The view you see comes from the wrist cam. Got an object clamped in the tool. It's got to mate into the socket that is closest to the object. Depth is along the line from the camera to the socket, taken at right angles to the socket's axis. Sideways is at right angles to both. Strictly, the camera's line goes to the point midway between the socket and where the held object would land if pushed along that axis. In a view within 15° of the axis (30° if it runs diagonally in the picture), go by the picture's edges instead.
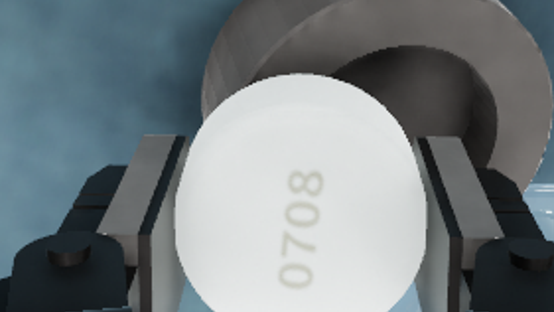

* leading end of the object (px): [300, 182]
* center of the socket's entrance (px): [393, 145]
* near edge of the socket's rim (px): [353, 59]
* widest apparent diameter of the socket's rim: 224 px
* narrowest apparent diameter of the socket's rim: 178 px
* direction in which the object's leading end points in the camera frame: [0.01, -0.19, 0.98]
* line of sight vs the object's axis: 23.3°
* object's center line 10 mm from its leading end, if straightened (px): [317, 222]
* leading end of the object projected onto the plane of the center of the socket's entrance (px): [291, 158]
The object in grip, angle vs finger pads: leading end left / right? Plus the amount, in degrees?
0.2° left
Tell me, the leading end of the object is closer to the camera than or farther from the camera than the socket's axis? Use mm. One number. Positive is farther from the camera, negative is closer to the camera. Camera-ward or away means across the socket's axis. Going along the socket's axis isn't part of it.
-7.0
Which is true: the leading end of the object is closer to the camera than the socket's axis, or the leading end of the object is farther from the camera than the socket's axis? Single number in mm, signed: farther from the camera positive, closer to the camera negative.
-7.0
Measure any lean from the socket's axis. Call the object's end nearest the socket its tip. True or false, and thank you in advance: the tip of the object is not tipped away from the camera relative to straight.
False
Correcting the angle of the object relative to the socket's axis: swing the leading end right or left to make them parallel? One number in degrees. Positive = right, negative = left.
-7.6
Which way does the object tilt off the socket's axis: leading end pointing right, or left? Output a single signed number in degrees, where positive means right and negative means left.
7.6
